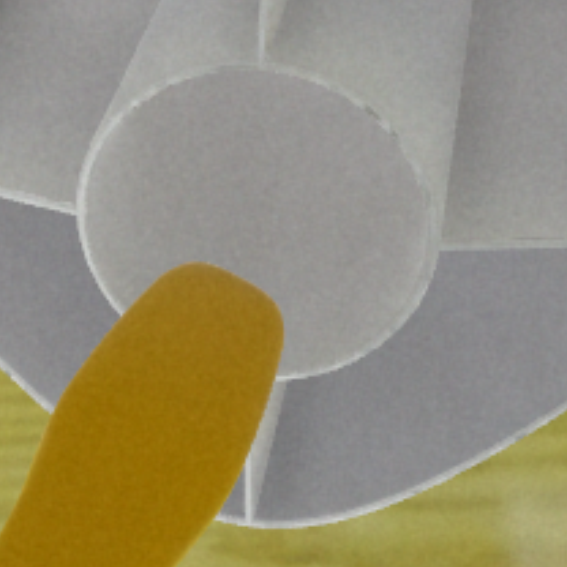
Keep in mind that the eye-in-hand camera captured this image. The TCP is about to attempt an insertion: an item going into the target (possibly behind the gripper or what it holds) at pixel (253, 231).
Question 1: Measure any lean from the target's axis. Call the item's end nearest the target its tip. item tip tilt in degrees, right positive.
5.5
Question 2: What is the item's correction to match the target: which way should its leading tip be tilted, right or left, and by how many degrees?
Left, 5.5 degrees
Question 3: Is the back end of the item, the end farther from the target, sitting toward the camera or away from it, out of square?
Toward the camera
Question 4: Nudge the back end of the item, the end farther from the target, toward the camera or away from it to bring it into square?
Away from it
